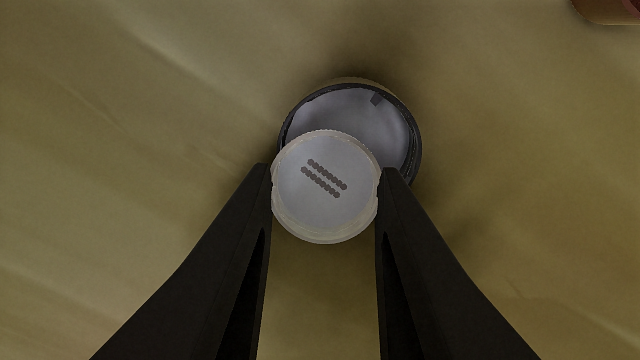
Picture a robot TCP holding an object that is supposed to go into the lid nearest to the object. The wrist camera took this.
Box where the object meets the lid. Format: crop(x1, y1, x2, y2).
crop(130, 0, 440, 310)
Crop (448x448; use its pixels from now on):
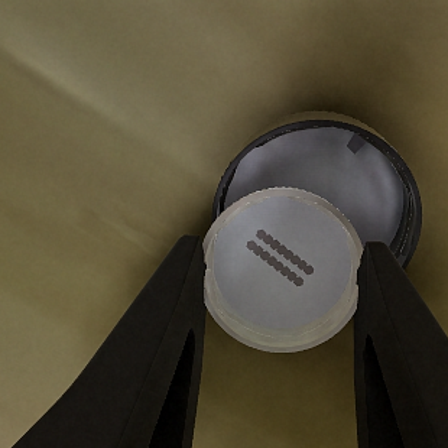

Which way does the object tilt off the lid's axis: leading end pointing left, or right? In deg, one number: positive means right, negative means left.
-1.8

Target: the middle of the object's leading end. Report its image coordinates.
[281, 261]

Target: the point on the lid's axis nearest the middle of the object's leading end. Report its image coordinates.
[316, 236]

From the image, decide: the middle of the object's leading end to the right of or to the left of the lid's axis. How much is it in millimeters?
Left, 7 mm

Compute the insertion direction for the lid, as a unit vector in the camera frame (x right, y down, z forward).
[0.04, -0.44, 0.90]

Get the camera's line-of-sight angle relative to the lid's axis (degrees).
22.2°

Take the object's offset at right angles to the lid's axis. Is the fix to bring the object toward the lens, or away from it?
Toward the lens, 5 mm.

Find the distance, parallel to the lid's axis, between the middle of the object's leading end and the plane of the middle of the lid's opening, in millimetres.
5 mm

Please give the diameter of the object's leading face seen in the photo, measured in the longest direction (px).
149 px

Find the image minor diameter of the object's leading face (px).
144 px

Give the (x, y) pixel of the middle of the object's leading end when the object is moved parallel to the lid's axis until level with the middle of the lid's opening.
[282, 252]

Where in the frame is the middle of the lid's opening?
[315, 228]

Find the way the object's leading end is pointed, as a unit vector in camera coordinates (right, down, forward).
[0.02, -0.20, 0.98]

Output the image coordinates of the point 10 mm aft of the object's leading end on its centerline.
[281, 273]

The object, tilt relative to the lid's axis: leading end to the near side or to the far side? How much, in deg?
Far side, 14.4°

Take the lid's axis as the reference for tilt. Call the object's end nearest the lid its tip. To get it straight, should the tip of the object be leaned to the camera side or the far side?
Lean it 14.4° to the camera side.

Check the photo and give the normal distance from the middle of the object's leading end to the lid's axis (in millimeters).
9 mm
